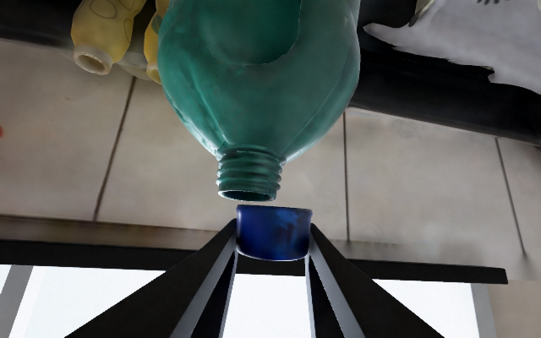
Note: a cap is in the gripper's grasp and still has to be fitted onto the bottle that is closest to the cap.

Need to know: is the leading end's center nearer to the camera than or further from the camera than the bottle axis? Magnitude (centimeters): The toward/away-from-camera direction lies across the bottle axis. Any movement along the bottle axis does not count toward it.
Hard to tell from this view: somewhere between 0.70 cm nearer and 0.40 cm further. I'd look again from closer, or from another side.
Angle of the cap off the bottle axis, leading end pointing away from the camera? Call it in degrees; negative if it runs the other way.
-9
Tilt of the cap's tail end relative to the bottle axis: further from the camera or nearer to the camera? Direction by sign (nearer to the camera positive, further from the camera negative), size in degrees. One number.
-9
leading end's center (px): (274, 206)
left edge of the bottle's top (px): (218, 194)
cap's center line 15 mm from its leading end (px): (272, 240)
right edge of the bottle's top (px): (276, 199)
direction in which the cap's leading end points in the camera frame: [0.07, -0.99, 0.14]
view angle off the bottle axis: 80°
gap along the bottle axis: 0.39 cm
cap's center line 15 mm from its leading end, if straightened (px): (272, 240)
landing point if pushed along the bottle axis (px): (275, 198)
